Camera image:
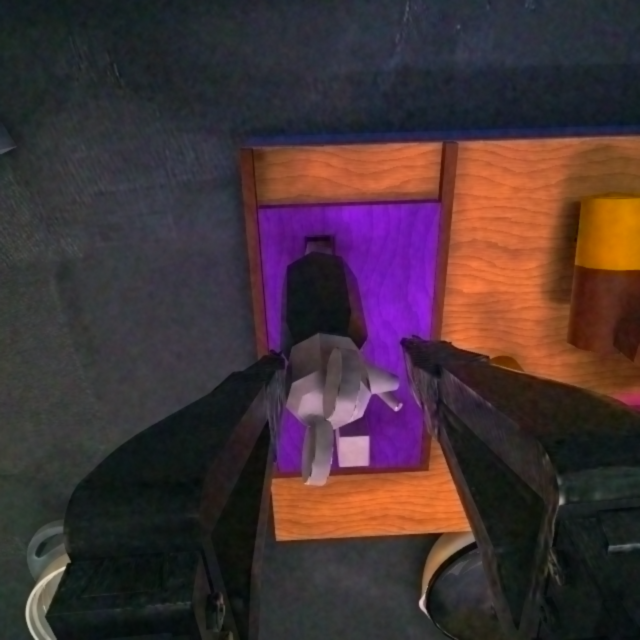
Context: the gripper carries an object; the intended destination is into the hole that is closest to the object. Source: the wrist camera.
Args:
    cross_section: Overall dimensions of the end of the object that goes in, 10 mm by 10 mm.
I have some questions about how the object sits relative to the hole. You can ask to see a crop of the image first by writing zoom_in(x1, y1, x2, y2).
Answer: zoom_in(270, 210, 370, 310)
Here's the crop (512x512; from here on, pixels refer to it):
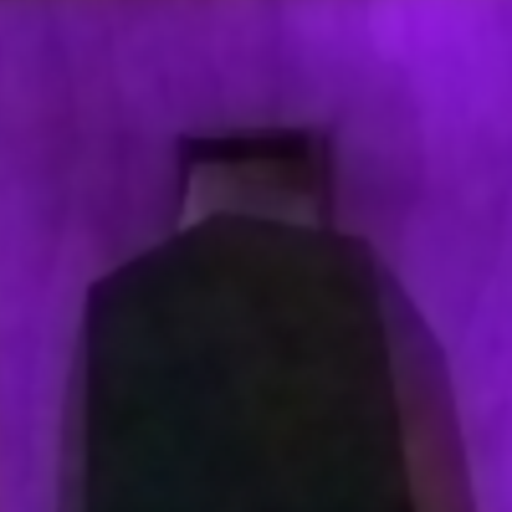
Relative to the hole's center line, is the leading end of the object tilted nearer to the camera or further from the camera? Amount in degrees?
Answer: 11 deg nearer
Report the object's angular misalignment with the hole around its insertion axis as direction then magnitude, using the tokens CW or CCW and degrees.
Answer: CW 14
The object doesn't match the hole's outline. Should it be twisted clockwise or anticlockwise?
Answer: anticlockwise
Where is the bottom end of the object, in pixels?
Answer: [238, 215]
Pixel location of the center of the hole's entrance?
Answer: [258, 206]
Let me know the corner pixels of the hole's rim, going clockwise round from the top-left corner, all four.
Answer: [183, 137], [330, 132], [332, 273], [188, 278]
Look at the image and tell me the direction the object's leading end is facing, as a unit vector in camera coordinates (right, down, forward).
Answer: [-0.04, -0.60, 0.80]
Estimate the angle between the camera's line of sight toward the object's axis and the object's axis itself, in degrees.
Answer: 29
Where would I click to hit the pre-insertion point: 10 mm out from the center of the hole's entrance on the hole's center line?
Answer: [264, 246]
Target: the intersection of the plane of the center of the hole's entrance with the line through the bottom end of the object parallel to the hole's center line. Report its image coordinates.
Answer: [237, 209]
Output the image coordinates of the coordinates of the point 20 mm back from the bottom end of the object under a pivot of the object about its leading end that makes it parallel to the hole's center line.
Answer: [247, 300]
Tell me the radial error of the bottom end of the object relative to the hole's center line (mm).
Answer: 1.7
